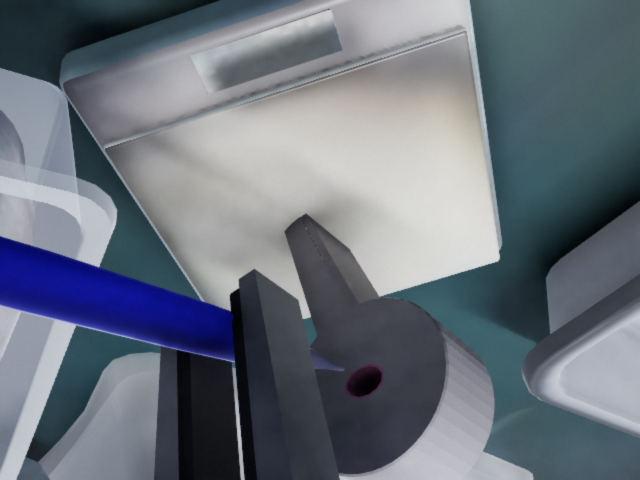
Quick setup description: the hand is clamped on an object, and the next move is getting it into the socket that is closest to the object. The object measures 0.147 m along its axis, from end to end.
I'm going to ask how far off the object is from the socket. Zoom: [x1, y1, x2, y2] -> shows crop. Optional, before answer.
[290, 320, 440, 470]
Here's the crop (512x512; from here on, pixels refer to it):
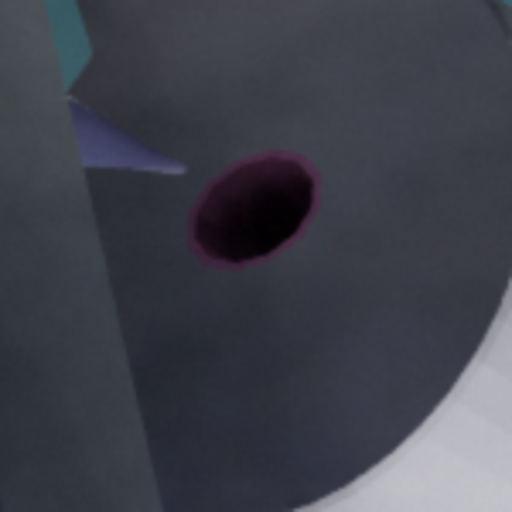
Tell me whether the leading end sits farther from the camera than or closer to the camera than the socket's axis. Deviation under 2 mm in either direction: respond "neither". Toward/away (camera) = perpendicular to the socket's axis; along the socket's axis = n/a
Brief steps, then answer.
Leading end at (183, 170), socket at (253, 209)
Gap along the axis ≈ 12.2 mm
Pushed straight in, it lands at (279, 230)
Its miss has a component of 32.9 px closer to the camera
Scale that way ≈ 10.52 px/mm
Offset = 32.9 / 10.52 = 3.1 mm
Final answer: Closer
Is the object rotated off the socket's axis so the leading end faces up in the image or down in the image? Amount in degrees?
Up, 9°
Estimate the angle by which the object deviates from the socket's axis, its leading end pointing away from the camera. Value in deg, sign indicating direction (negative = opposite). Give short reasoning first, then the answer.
If it were straight, the object would be seen about 42° from end-on
It's seen about 32° from end-on
Its tail end leans 42 - 32 = 10° closer to the camera, so its leading end points farther from the camera
Final answer: 10
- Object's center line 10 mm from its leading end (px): (106, 148)
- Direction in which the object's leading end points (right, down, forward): [0.54, 0.28, 0.79]
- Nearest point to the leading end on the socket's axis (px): (157, 149)
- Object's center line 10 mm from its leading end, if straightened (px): (98, 116)
